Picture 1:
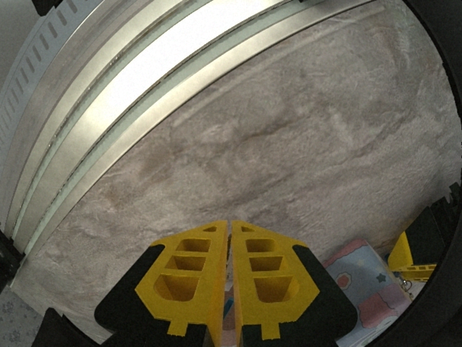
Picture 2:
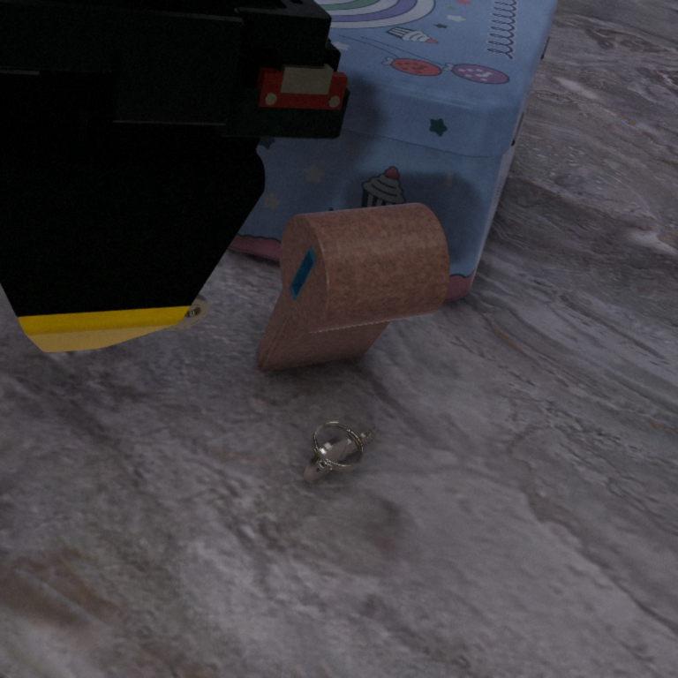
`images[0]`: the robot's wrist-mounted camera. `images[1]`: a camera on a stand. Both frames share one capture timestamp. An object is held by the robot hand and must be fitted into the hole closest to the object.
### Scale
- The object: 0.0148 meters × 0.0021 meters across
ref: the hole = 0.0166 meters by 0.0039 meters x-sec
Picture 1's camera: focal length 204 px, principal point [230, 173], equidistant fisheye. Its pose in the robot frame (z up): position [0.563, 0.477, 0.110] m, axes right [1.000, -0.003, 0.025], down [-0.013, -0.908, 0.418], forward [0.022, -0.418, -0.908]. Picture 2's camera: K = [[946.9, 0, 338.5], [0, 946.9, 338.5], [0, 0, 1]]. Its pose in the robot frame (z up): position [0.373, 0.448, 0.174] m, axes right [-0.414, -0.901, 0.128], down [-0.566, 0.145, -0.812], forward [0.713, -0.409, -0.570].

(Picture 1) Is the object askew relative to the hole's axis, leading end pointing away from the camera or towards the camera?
towards
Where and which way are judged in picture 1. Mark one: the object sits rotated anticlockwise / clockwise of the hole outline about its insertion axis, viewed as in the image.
anticlockwise
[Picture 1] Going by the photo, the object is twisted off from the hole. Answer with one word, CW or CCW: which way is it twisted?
CCW
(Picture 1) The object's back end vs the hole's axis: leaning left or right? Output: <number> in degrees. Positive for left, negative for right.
-7
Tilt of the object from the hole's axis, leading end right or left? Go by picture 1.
left
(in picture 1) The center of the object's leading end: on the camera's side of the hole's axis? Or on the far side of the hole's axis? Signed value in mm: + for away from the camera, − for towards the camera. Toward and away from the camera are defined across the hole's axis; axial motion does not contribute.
6
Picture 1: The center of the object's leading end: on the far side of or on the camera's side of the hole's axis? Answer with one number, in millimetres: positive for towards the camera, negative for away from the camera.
-6
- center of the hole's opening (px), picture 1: [225, 309]
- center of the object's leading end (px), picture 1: [225, 281]
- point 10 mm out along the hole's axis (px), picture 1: [225, 302]
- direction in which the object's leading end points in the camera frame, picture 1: [-0.10, 0.98, 0.18]
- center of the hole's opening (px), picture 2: [302, 274]
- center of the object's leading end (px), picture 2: [207, 304]
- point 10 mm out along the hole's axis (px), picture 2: [266, 278]
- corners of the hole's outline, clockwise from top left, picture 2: [308, 250], [313, 263], [296, 297], [291, 284]
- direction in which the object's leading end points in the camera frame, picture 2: [0.94, -0.27, 0.18]
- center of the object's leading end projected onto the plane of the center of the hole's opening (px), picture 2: [299, 291]
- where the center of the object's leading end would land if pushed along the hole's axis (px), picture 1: [226, 302]
